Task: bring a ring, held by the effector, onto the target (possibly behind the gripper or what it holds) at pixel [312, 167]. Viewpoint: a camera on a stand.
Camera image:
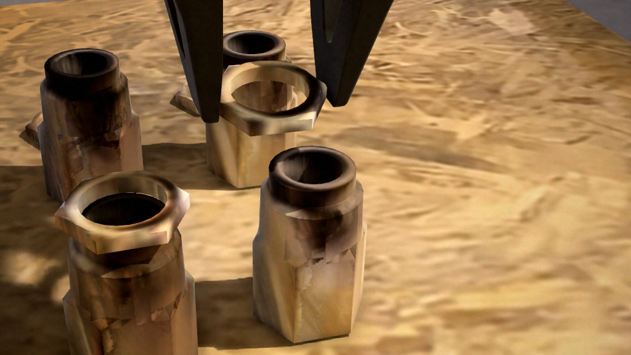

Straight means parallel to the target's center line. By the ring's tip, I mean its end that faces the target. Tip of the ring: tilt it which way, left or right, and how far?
2° to the right
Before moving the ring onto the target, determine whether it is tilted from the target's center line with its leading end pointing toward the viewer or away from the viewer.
away
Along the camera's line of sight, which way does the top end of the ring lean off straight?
Toward the camera
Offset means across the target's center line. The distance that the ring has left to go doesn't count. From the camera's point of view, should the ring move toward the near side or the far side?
Toward the near side.
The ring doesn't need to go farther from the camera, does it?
No, it doesn't.
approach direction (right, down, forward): [-0.03, 0.85, 0.53]
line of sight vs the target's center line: 58°
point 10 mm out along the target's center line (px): (313, 131)
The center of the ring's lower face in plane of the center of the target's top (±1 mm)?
no
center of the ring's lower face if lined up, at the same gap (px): (314, 120)
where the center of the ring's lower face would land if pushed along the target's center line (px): (268, 148)
